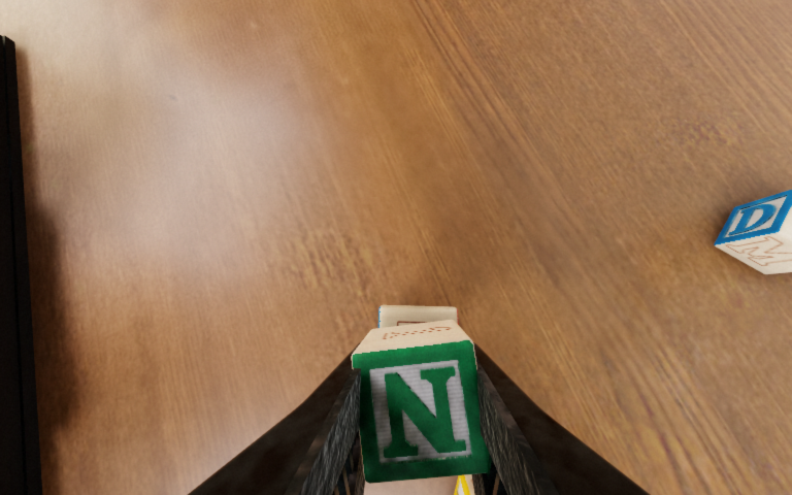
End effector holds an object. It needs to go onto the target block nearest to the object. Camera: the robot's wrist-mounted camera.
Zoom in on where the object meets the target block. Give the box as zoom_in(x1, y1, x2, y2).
zoom_in(290, 255, 530, 495)
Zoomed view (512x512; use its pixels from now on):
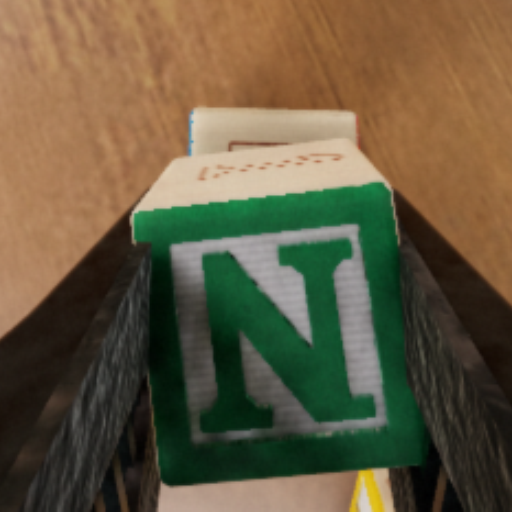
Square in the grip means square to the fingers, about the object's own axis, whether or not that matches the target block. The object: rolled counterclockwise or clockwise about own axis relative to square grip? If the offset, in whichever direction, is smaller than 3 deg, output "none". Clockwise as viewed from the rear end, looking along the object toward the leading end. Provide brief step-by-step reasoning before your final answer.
Across its leading end, its midline runs from [181, 251] to [366, 230]
Square in the fingers, that would run from [180, 239] to [367, 243]
So it's rolled about 7° counterclockwise
Final answer: counterclockwise
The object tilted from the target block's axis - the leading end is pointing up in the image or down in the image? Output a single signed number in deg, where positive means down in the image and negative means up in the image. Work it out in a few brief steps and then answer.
Leading end at [272, 241]
30 mm back along its center line: [276, 334]
If it were straight, that would be at [276, 300]
The difference has a component of 35.4 px down in the image
At about 9.98 px/mm, that's 35.4 / 9.98 = 3.5 mm
Its rear end leans asin(3.5 / 30) = 7° that way, so its leading end points up in the image
Final answer: -7
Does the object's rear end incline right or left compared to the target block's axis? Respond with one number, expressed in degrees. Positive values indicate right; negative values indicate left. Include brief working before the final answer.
Leading end at [272, 241]
30 mm back along its center line: [276, 334]
If it were straight, that would be at [276, 300]
The difference has a component of 0.9 px left
At about 9.09 px/mm, that's 0.9 / 9.09 = 0.1 mm
Its rear end leans asin(0.1 / 30) = 0° that way
Final answer: 0
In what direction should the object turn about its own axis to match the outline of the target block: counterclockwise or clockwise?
clockwise
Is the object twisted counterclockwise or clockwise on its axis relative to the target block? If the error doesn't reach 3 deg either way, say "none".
counterclockwise
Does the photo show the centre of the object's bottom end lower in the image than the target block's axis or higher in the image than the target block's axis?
lower
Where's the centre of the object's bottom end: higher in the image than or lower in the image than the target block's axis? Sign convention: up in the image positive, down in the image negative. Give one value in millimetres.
-5.8
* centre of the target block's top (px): [272, 199]
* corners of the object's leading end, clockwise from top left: [170, 157], [352, 135], [381, 329], [192, 348]
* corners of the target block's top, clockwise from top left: [188, 107], [359, 111], [364, 298], [181, 290]
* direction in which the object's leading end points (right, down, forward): [0.07, 0.10, 0.99]
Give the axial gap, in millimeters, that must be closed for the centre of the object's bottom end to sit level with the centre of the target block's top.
Unclear when looking along the axis: roughly 0 to 9 mm. A side view would help.
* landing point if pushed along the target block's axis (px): [272, 235]
